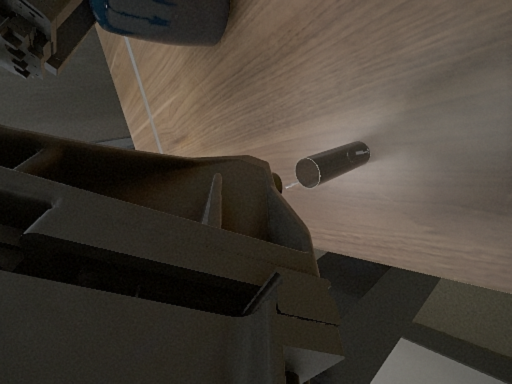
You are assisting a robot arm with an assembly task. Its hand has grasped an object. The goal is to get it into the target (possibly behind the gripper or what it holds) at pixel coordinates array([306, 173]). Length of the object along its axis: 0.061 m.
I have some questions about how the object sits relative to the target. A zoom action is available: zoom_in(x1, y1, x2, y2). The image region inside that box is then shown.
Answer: zoom_in(230, 110, 340, 220)
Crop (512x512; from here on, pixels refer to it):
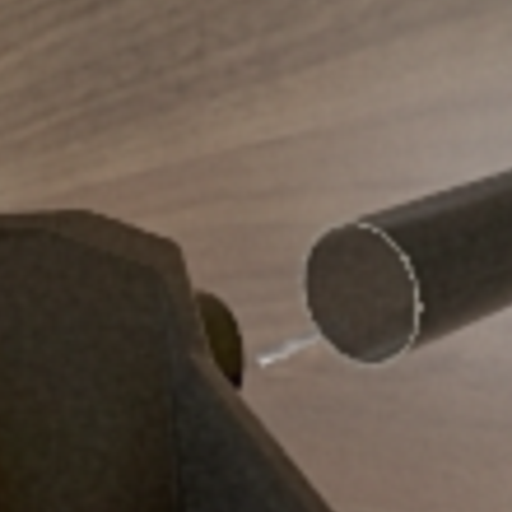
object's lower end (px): (199, 358)

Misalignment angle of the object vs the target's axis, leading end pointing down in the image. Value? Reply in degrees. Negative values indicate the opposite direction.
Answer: 14
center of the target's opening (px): (357, 295)
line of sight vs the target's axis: 43°
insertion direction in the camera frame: [0.77, -0.29, 0.57]
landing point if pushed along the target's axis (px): (347, 301)
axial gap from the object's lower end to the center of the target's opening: 2.58 cm

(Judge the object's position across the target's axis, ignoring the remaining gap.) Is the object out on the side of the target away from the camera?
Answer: Yes

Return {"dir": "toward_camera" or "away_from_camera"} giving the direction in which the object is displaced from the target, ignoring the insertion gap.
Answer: {"dir": "away_from_camera"}
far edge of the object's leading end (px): (157, 373)
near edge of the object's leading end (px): (245, 341)
